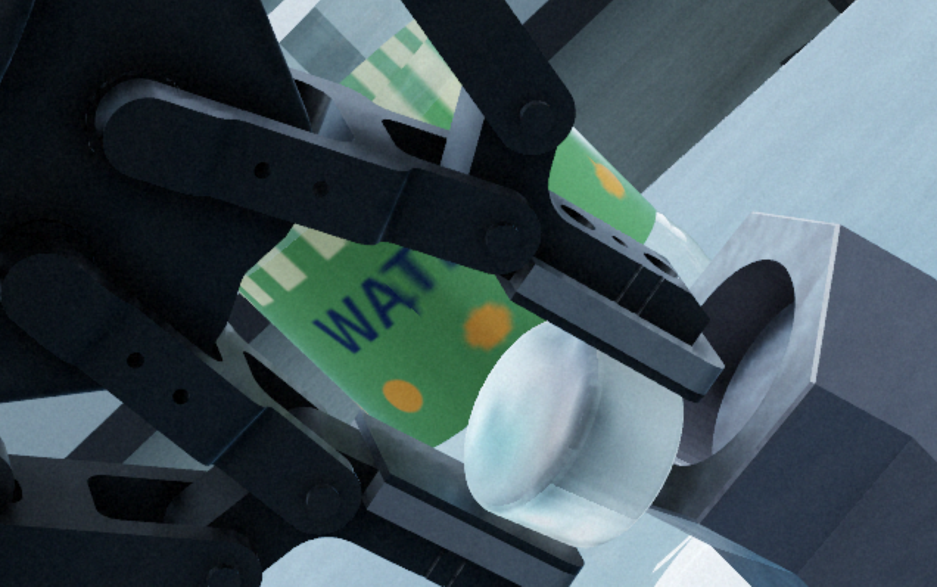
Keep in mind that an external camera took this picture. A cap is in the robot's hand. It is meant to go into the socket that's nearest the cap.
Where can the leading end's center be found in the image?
[619, 453]
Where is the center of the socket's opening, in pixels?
[724, 361]
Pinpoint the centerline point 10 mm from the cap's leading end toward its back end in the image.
[569, 429]
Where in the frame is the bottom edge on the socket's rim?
[670, 463]
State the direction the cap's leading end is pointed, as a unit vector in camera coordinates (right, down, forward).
[0.76, 0.39, 0.51]
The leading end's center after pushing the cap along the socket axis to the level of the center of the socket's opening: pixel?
[681, 486]
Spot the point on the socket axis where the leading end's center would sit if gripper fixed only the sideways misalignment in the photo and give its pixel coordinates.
[662, 328]
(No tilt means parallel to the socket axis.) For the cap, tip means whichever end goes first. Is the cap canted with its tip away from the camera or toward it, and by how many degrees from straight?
Tip away from the camera, 8°
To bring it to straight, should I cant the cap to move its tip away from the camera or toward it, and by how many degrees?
Tip toward the camera, 8°
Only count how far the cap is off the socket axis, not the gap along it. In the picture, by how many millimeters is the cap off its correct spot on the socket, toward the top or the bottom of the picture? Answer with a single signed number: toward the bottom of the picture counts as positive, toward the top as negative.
+20 mm
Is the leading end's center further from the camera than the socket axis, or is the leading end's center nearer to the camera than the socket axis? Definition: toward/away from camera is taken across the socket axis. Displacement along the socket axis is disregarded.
nearer
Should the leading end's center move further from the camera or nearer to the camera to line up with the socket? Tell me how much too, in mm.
7 mm further
